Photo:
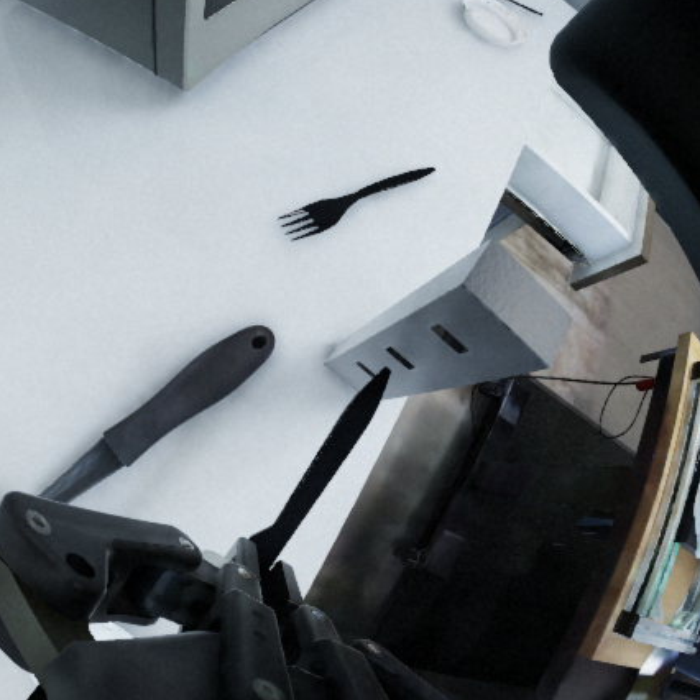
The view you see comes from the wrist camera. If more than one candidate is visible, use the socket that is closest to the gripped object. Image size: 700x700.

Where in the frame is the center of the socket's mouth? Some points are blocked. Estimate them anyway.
(399, 358)

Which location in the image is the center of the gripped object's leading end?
(387, 369)

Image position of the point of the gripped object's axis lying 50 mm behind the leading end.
(332, 455)

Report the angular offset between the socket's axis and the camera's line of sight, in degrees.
69°

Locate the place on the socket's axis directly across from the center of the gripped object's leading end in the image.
(393, 367)

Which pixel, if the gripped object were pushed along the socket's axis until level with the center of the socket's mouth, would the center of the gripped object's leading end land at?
(393, 360)

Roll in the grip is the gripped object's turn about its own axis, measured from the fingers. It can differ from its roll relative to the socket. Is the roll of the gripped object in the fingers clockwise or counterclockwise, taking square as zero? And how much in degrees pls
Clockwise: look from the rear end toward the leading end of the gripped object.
Unclear from this view: probably between 22° clockwise and 14° counterclockwise. I'd look again from closer, or from another side.

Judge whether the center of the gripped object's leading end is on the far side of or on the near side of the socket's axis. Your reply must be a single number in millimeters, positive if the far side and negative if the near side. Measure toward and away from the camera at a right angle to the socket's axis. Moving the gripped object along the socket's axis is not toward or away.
7.1

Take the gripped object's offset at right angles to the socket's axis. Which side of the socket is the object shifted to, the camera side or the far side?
The far side, 7.1 mm.

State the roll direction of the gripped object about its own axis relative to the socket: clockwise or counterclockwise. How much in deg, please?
Can't tell exactly from this view: probably between 21° clockwise and 16° counterclockwise. A closer look or another angle would help.

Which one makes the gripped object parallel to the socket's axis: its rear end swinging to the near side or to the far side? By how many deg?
far side, 12°

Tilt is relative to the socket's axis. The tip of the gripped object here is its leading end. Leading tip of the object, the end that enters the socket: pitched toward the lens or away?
Away

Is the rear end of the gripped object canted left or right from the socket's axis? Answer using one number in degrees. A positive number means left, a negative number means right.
-3

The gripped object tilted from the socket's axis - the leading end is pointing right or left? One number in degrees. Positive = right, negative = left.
-3

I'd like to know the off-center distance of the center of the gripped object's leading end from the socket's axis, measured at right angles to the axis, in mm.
7.3 mm

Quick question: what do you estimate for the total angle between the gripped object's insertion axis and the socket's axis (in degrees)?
12°
